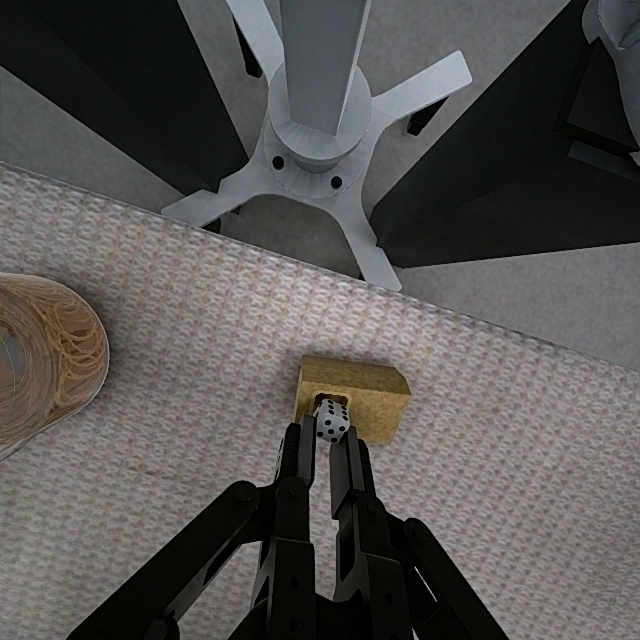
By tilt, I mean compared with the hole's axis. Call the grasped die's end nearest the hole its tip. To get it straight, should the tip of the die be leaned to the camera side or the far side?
Lean it 8° to the camera side.
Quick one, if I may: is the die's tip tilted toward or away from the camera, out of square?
Away
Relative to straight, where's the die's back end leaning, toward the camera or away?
It's leaning toward the camera.
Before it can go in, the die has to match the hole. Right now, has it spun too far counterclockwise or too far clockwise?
clockwise
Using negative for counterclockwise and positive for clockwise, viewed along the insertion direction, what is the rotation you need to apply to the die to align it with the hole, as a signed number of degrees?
-19°
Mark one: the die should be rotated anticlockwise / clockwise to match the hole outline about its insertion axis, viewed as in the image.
anticlockwise
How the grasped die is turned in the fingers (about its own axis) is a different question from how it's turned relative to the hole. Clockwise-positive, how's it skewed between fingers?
+10°
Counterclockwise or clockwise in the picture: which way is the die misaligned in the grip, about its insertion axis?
clockwise
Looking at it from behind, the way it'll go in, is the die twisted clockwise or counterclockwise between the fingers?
clockwise
